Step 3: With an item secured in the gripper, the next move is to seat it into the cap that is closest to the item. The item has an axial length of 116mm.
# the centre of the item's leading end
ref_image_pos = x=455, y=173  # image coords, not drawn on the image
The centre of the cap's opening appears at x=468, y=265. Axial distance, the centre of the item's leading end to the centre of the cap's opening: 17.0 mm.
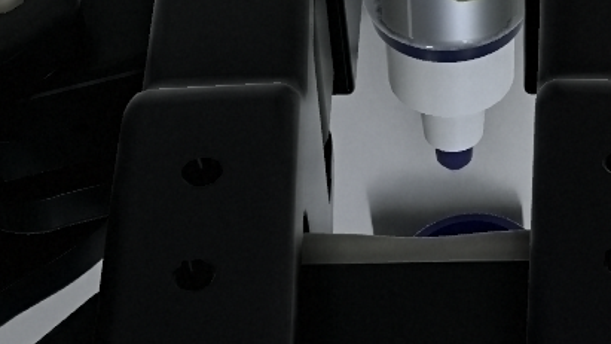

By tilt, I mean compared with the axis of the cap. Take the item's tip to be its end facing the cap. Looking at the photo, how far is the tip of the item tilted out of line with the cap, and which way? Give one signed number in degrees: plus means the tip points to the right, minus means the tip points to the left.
-4°
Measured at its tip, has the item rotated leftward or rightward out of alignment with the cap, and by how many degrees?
Leftward, 4°
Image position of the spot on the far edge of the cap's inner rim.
x=462, y=221
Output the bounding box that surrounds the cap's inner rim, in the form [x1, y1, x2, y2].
[408, 220, 528, 311]
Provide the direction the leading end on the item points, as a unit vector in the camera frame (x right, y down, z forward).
[-0.02, 0.75, 0.66]
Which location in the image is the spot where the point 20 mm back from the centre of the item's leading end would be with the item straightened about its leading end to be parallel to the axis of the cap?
x=437, y=49
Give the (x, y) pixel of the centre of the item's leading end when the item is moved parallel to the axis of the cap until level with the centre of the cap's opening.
x=468, y=267
